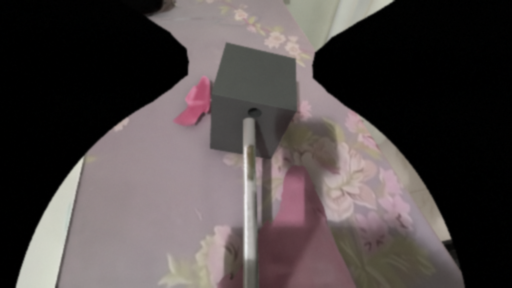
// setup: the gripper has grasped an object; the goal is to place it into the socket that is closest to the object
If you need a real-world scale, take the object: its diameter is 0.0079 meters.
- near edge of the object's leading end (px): (249, 117)
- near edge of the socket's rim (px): (255, 108)
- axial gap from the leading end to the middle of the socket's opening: 5.5 mm
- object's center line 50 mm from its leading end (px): (250, 194)
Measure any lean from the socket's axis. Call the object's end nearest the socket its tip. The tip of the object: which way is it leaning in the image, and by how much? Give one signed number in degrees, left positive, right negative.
7°
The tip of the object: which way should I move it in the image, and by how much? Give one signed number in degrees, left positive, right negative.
-7°
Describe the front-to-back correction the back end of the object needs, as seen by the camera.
Leaning toward the camera
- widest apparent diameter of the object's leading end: 12 px
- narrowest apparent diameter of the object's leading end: 6 px
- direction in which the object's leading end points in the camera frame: [-0.02, -0.93, 0.38]
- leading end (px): (249, 120)
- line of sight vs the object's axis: 62°
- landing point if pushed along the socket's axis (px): (249, 114)
